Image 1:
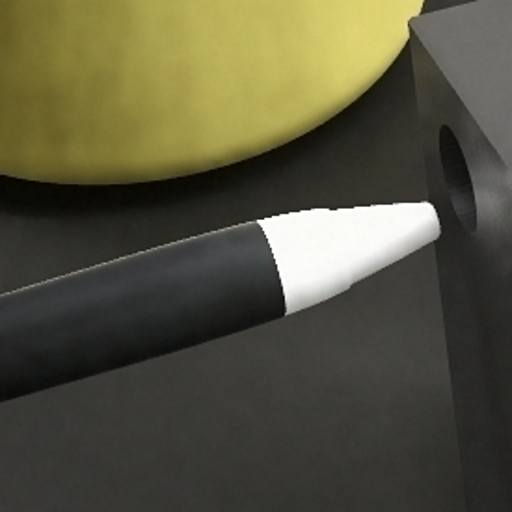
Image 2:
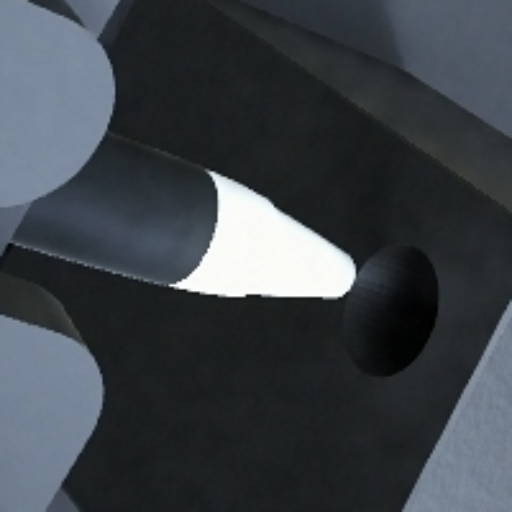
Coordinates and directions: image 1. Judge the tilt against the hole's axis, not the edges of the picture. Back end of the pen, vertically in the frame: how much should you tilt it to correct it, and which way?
2°, up

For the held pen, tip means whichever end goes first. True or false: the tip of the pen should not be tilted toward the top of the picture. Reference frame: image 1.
True

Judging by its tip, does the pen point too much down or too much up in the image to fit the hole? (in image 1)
up

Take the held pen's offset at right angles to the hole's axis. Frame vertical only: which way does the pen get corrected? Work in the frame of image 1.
Toward the top

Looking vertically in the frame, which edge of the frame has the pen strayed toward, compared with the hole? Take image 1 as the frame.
The bottom edge

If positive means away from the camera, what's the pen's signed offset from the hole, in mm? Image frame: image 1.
+2.8 mm
